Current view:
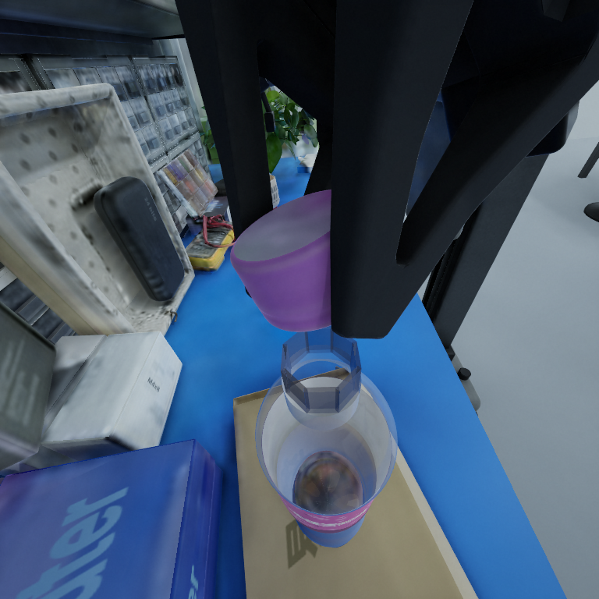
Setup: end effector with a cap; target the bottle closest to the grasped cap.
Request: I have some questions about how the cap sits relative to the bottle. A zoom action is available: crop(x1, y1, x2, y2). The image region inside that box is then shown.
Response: crop(210, 210, 460, 460)
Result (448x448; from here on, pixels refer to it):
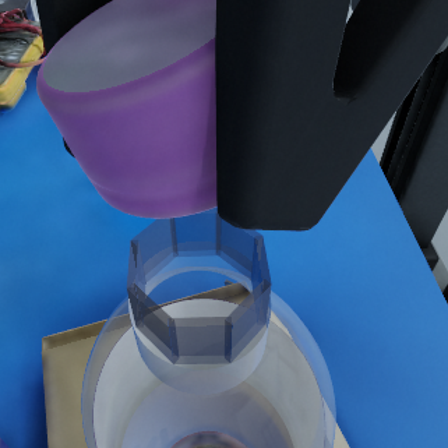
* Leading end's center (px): (194, 133)
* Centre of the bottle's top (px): (197, 260)
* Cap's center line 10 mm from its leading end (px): (166, 72)
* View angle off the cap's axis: 55°
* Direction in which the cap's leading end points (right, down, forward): [0.39, 0.71, 0.58]
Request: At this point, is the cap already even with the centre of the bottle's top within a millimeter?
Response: No
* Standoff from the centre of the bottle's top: 24.8 mm
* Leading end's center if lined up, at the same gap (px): (191, 150)
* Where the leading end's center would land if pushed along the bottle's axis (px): (198, 244)
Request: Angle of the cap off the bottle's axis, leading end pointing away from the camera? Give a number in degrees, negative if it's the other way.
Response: -3
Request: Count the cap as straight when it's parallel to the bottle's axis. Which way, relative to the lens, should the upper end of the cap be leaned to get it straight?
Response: Toward the lens
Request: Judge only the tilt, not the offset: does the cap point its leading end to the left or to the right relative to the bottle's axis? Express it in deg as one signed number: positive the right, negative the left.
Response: +18
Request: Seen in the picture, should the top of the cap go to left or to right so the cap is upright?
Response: right
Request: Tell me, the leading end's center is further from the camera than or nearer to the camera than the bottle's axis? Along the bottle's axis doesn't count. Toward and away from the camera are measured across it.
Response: Further
